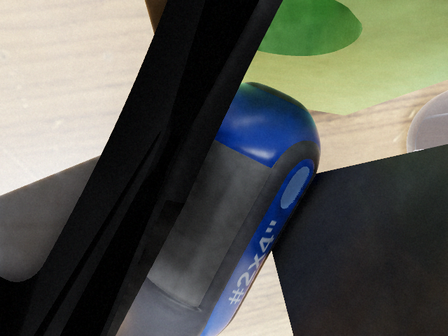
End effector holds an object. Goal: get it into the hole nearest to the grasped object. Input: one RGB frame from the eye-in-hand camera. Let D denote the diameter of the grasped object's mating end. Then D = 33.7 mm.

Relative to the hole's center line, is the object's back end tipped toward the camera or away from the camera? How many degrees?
away, 8°
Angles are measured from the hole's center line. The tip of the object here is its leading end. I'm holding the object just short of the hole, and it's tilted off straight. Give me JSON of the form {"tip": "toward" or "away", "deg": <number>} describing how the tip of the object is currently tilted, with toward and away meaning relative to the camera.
{"tip": "toward", "deg": 8}
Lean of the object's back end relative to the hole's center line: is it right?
no
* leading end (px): [281, 92]
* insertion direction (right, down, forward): [0.15, -0.99, -0.01]
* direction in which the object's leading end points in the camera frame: [0.45, -0.88, -0.18]
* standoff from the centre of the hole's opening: 15.6 mm
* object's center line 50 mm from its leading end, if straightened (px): [249, 291]
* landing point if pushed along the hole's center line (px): [291, 30]
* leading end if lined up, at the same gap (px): [275, 91]
